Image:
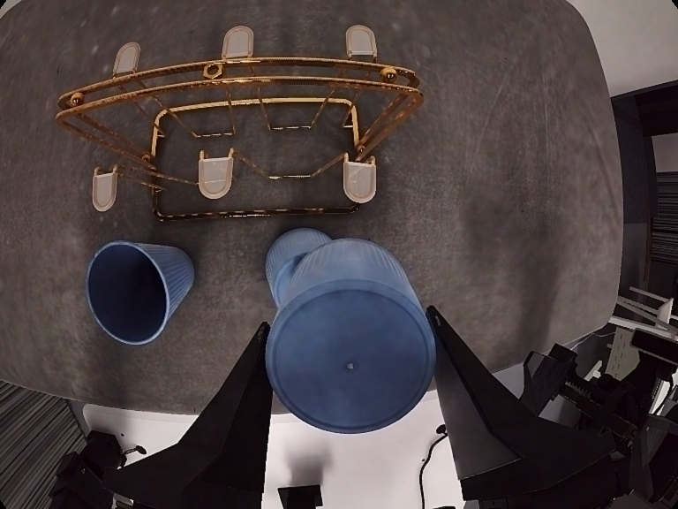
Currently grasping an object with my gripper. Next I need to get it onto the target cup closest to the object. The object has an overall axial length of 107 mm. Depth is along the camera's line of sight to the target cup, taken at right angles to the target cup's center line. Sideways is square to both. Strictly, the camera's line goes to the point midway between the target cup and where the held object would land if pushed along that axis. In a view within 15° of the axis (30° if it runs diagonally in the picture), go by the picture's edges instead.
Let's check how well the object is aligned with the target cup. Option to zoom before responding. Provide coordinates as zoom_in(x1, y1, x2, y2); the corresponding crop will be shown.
zoom_in(170, 150, 430, 410)
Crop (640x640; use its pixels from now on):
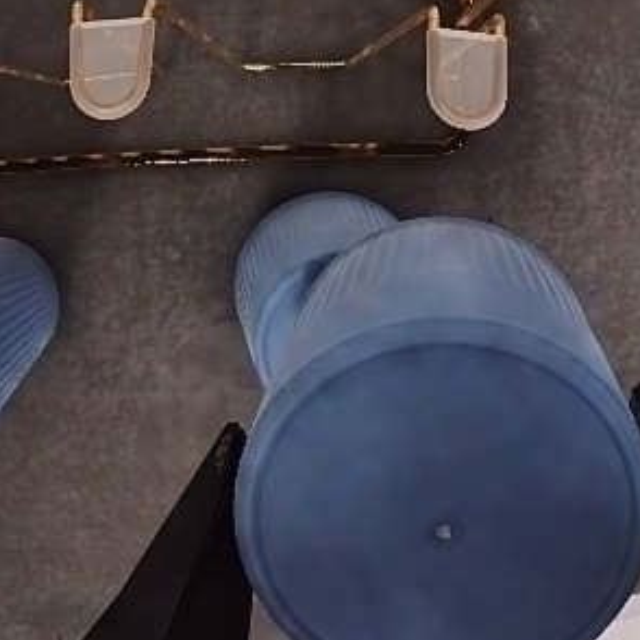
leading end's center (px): (440, 370)
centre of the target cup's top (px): (349, 347)
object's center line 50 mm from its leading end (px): (441, 419)
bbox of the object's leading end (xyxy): [289, 216, 591, 512]
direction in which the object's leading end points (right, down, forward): [0.03, -0.04, 1.00]
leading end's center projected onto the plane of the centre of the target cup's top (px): (429, 356)
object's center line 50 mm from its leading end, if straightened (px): (489, 434)
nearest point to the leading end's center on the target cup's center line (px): (354, 361)

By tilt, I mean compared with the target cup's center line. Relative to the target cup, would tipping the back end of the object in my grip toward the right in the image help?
Yes

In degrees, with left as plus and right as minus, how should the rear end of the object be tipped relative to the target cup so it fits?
-8°

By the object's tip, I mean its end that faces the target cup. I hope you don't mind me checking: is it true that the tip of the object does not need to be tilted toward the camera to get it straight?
No

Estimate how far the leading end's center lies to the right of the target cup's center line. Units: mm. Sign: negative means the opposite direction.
19.3

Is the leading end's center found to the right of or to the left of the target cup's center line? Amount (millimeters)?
right, 19.3 mm

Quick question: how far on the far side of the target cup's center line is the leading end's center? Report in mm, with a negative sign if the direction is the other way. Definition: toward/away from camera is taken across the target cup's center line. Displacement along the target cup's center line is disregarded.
14.1

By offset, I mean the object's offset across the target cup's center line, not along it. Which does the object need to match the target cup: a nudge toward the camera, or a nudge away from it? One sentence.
It needs a nudge toward the camera.
